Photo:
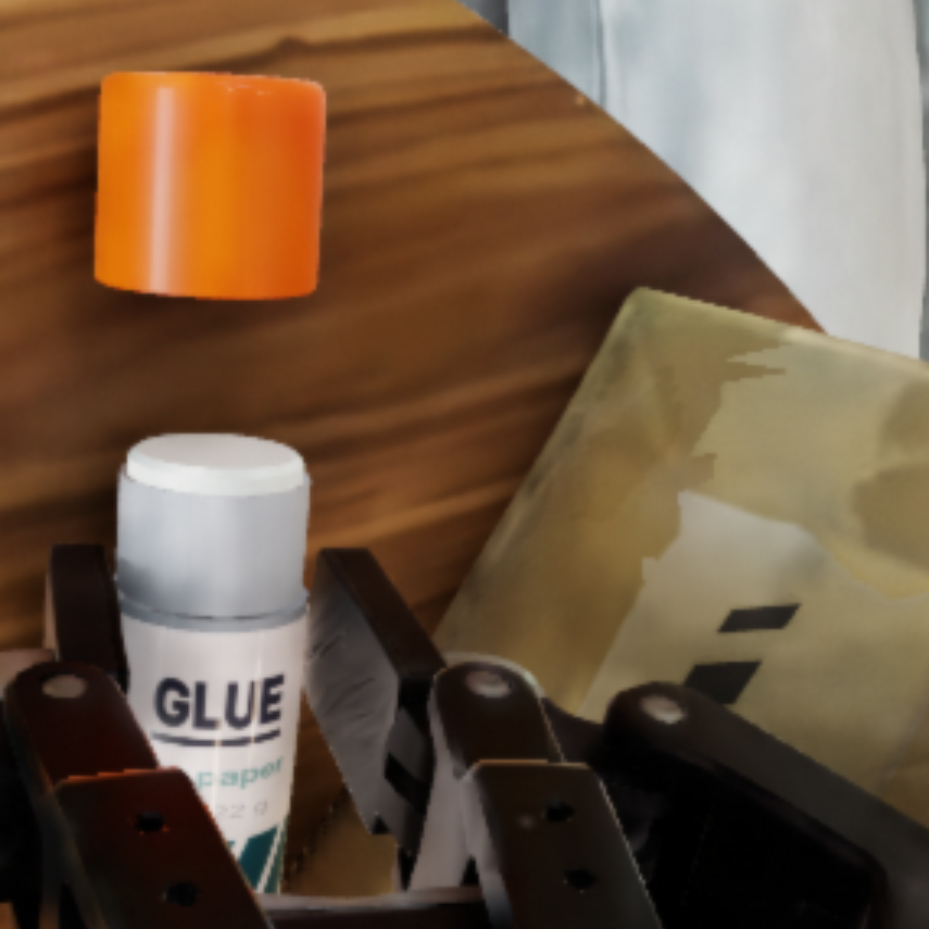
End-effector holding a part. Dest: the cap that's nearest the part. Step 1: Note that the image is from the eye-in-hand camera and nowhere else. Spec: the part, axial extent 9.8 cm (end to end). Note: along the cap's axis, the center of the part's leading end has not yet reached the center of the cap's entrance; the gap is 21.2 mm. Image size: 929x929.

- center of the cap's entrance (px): (205, 282)
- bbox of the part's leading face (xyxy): [128, 430, 304, 469]
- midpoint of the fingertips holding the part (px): (200, 610)
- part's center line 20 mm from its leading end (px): (208, 598)
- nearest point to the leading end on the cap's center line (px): (197, 449)
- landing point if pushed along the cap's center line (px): (225, 282)
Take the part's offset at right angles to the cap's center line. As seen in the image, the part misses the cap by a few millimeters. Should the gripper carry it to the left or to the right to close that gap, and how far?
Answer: To the left, 2.4 mm
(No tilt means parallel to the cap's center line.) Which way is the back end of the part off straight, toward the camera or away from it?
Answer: Toward the camera, by 2.4°.
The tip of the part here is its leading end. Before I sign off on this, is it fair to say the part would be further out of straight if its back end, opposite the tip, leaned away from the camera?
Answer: No
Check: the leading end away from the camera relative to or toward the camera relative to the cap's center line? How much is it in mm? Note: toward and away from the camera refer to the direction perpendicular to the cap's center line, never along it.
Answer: Hard to tell from this view: somewhere between 7.0 mm toward and 7.0 mm away. I'd look again from closer, or from another side.
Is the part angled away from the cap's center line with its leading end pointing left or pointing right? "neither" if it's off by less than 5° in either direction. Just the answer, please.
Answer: neither
